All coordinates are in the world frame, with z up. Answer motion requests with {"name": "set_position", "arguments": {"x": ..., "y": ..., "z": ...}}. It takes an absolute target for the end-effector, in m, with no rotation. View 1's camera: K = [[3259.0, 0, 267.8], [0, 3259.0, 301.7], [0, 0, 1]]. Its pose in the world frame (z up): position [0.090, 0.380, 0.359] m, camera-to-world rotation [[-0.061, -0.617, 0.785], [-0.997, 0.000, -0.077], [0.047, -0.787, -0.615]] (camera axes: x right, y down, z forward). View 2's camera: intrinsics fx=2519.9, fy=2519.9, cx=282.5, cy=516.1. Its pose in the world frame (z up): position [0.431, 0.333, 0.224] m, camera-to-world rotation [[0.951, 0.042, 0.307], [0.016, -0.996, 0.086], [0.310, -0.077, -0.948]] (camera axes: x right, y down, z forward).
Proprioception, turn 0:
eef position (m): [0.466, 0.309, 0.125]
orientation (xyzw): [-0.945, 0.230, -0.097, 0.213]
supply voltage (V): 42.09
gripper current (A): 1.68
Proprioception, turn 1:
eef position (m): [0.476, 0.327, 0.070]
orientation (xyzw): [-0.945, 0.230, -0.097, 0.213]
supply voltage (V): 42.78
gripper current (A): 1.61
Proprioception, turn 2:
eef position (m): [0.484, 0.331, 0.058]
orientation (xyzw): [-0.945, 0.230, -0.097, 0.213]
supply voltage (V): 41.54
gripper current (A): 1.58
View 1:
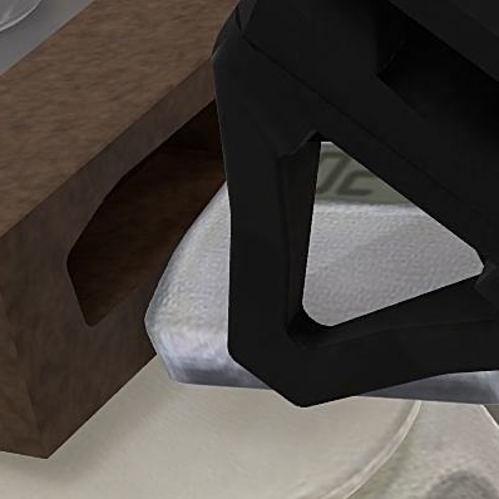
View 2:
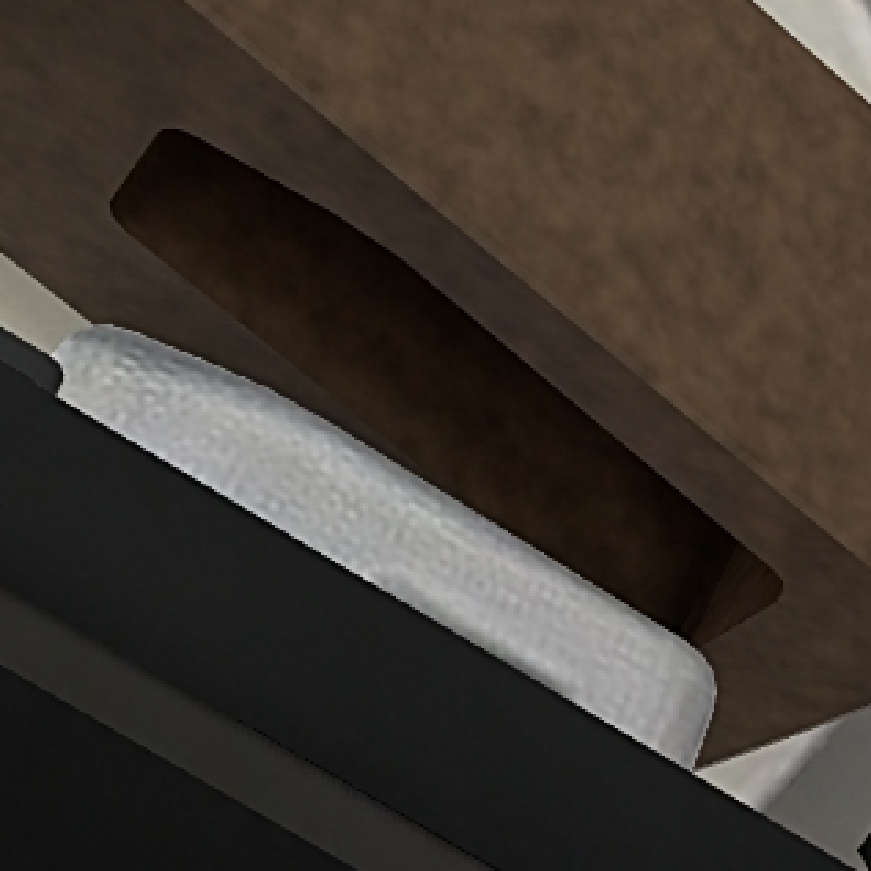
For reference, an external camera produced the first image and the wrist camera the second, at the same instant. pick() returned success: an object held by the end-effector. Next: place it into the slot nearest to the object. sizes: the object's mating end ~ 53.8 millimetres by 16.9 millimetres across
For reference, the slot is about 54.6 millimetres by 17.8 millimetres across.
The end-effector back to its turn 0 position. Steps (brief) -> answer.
Now at [0.484, 0.331, 0.058]
Move by [-0.018, -0.022, 0.067]
x: 0.484 - 0.018 = 0.466
y: 0.331 - 0.022 = 0.309
z: 0.058 + 0.067 = 0.125
=> {"name": "set_position", "arguments": {"x": 0.466, "y": 0.309, "z": 0.125}}

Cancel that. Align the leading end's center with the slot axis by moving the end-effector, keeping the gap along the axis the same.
{"name": "set_position", "arguments": {"x": 0.483, "y": 0.335, "z": 0.067}}
